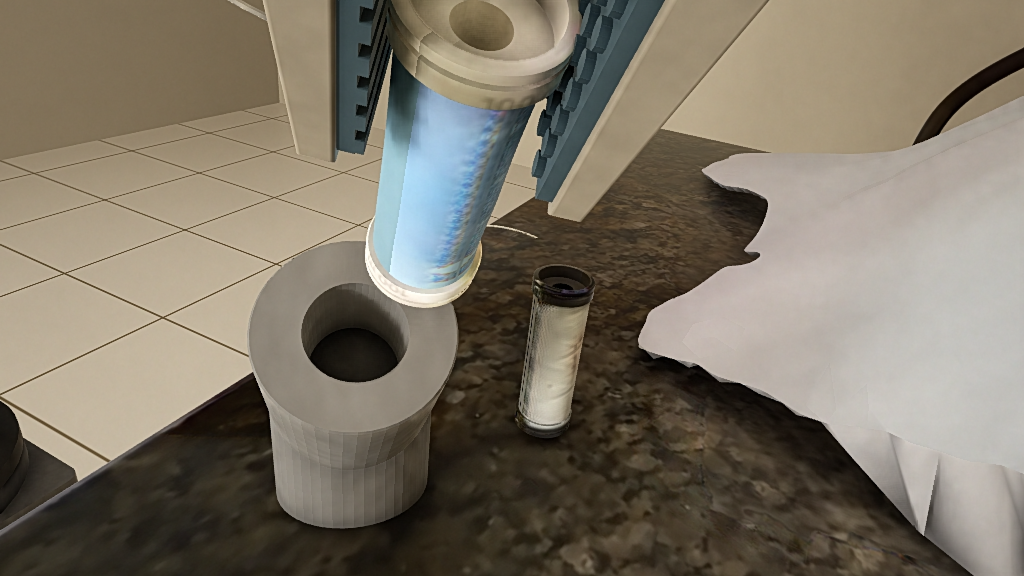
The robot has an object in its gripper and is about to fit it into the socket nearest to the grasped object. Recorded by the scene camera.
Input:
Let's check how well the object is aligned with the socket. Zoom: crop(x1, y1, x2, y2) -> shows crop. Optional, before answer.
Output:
crop(140, 0, 710, 570)
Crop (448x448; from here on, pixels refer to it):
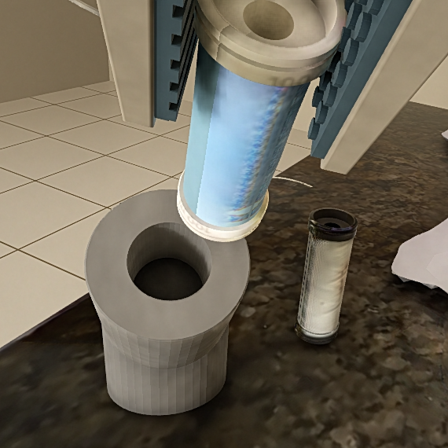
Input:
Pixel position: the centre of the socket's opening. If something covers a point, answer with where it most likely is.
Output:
(170, 260)
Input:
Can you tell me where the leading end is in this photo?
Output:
(221, 202)
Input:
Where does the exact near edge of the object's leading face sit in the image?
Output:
(215, 242)
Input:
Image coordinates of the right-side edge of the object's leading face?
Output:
(264, 210)
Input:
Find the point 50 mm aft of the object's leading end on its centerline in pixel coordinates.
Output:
(259, 52)
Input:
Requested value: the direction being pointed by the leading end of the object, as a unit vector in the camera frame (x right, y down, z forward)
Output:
[-0.23, 0.40, 0.88]
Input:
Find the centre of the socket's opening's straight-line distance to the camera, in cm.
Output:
14.9 cm
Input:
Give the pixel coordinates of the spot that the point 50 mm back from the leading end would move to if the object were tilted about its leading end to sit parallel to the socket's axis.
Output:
(259, 54)
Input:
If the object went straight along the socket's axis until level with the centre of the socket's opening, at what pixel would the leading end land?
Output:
(209, 249)
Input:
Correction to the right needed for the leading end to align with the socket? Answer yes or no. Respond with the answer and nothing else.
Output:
No
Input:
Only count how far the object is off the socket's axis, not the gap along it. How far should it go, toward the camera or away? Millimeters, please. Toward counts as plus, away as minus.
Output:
+5 mm
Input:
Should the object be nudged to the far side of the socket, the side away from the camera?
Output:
No
